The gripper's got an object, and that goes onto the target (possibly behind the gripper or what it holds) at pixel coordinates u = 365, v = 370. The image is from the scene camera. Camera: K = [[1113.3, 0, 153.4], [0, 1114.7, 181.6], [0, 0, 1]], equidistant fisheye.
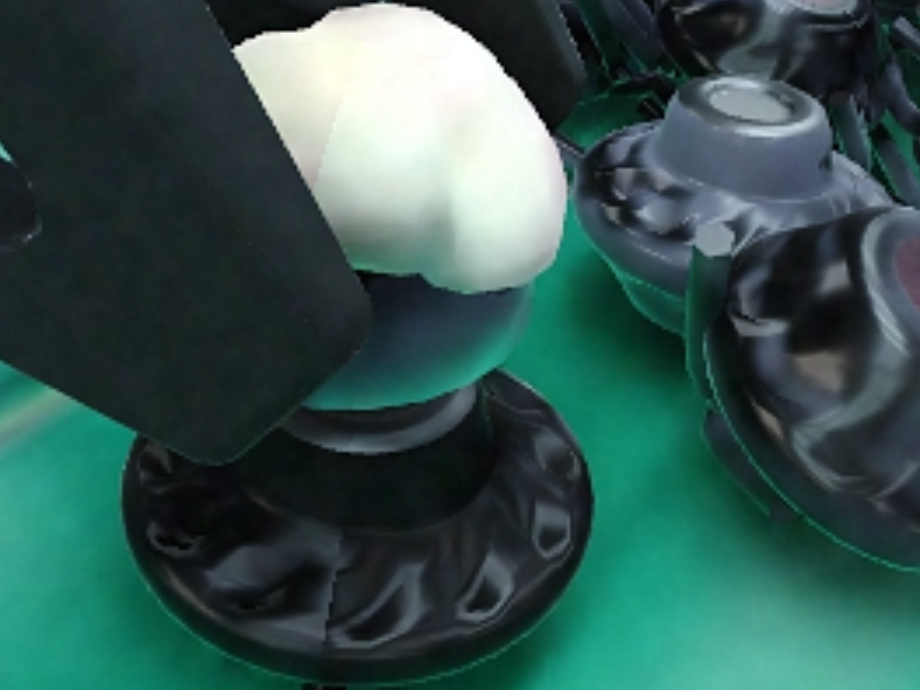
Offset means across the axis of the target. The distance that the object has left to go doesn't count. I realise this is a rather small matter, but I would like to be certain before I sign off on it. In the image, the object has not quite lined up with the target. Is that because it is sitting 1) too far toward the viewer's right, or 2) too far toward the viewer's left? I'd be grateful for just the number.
2
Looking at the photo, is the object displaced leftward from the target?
Yes
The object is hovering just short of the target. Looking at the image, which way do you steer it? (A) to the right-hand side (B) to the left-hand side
A
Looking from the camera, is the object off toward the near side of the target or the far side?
Near side
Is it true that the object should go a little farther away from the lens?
Yes
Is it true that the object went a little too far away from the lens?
No
